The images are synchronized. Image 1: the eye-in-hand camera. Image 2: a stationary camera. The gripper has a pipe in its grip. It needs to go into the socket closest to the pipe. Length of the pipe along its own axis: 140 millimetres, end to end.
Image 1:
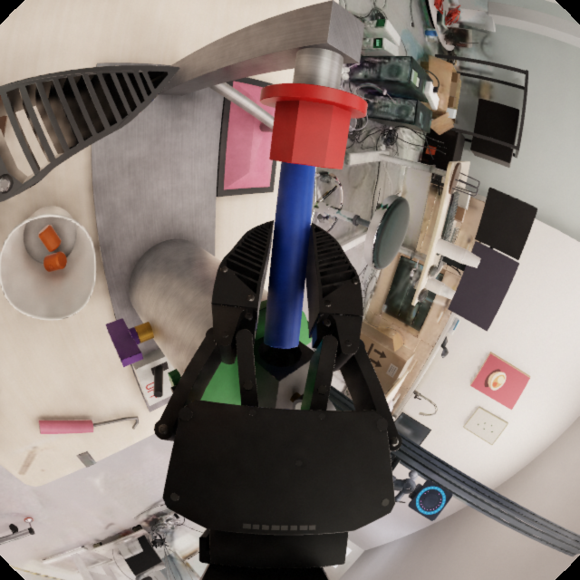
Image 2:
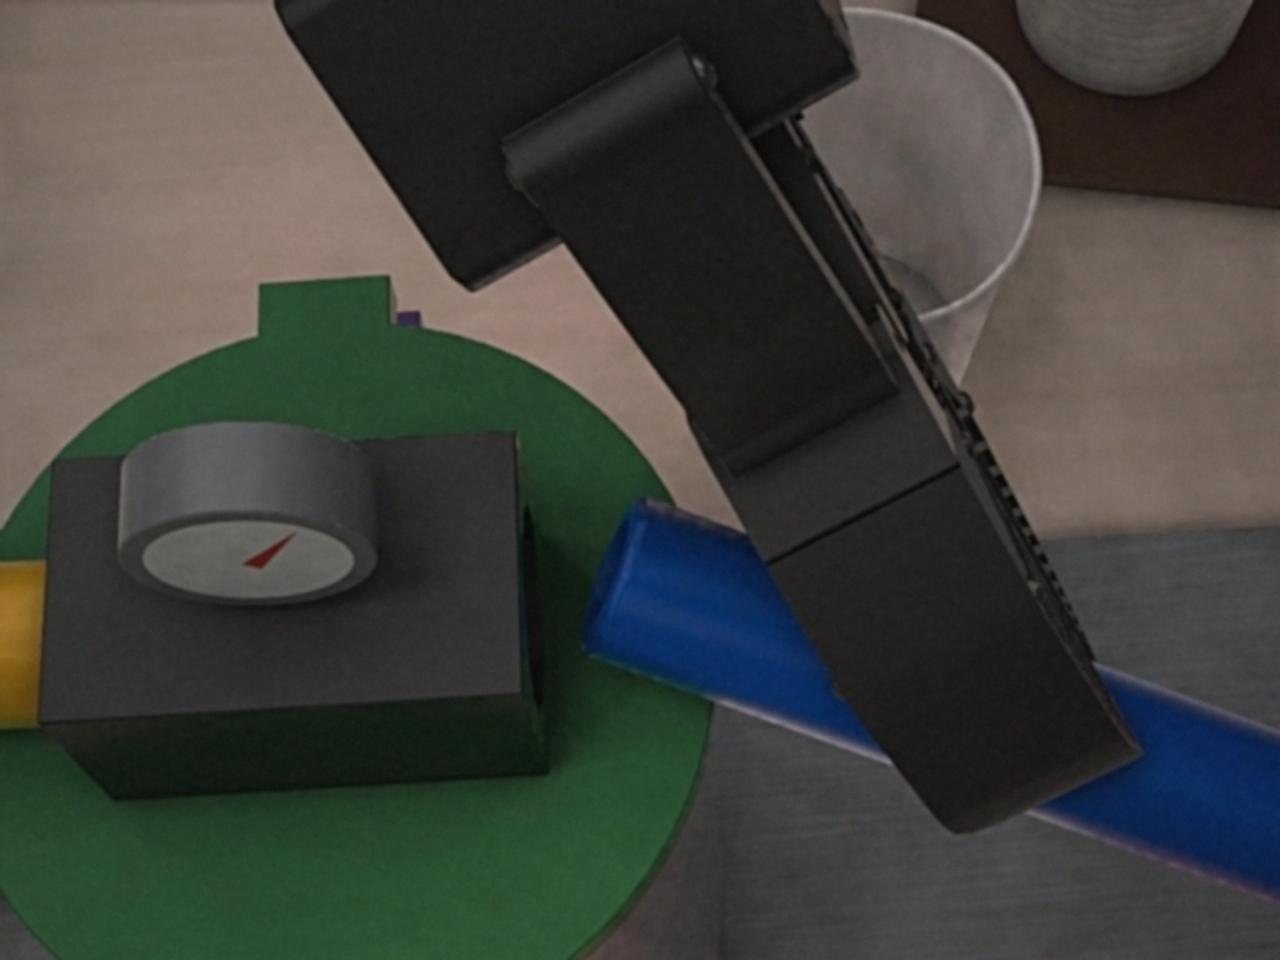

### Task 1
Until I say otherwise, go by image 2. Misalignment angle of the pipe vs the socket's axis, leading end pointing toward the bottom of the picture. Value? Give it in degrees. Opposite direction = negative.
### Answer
-23
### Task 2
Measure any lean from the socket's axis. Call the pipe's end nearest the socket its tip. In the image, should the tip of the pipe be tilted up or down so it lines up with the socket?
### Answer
down
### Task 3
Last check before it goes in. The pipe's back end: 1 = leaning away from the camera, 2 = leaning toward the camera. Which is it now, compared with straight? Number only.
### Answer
1
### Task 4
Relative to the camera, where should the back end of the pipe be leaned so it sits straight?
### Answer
Toward the camera
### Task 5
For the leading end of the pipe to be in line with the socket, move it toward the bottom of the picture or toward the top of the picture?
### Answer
down
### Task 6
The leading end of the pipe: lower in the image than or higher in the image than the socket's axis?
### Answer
higher
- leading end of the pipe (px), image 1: x=280, y=343
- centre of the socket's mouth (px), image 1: x=280, y=351
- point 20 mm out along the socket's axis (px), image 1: x=283, y=328
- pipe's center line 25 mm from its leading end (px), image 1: x=284, y=305
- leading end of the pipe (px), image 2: x=608, y=572
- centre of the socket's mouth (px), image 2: x=532, y=608
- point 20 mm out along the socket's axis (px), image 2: x=674, y=598
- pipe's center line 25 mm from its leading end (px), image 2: x=772, y=632
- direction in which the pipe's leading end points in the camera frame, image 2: [-0.93, -0.35, -0.13]
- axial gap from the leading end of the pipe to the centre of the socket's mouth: 11 mm
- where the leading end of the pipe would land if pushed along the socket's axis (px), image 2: x=529, y=577
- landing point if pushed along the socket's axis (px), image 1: x=279, y=355
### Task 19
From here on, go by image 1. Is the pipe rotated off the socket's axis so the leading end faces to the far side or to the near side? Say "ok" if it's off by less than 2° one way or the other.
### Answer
near side
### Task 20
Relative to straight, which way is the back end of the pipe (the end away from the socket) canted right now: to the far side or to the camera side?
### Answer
Far side
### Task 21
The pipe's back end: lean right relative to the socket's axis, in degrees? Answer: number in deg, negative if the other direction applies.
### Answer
-3
